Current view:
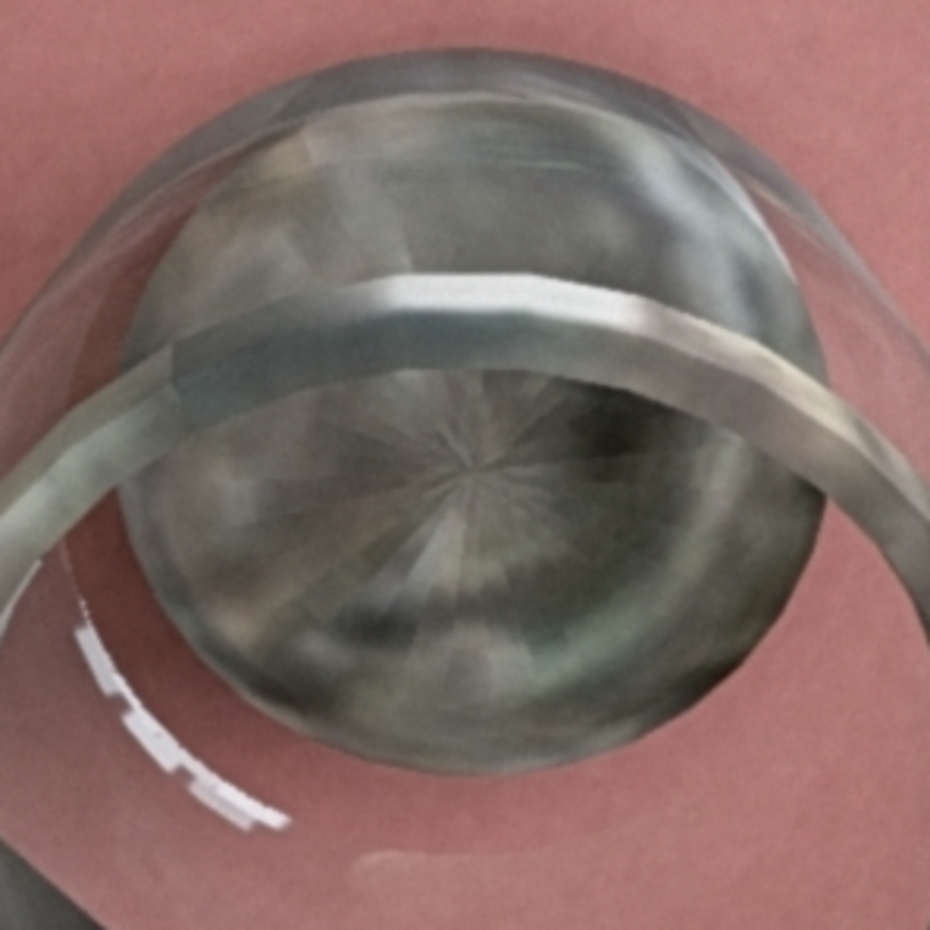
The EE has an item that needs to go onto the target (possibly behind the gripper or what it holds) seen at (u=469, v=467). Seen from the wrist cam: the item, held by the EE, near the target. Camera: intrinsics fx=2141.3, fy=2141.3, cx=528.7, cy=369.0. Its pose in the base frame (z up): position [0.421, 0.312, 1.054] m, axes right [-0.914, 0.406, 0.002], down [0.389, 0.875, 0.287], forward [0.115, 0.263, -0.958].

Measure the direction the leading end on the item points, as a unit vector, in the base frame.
[0.03, -0.01, -1.00]
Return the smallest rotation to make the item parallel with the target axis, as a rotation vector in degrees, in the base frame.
[0, 2, 0]
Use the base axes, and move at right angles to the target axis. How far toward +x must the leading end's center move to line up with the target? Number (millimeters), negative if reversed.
2.3
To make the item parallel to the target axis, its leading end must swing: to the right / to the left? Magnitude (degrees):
right, 1°
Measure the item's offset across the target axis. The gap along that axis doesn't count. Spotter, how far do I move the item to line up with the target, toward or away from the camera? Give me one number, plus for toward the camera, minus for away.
-5.0 mm
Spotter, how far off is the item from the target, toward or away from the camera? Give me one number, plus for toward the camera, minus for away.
+5.0 mm
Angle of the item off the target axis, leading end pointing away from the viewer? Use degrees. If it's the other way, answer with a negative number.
0
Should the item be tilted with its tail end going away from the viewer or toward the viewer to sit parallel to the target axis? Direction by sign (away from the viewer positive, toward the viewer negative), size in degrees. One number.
0
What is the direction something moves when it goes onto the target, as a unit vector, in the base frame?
[0.00, 0.00, -1.00]
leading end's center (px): (465, 493)
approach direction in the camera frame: [0.00, -0.29, 0.96]
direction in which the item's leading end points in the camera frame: [-0.03, -0.28, 0.96]
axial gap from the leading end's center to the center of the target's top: 21.0 mm
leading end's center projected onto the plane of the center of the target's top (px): (471, 416)
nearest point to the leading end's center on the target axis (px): (463, 549)
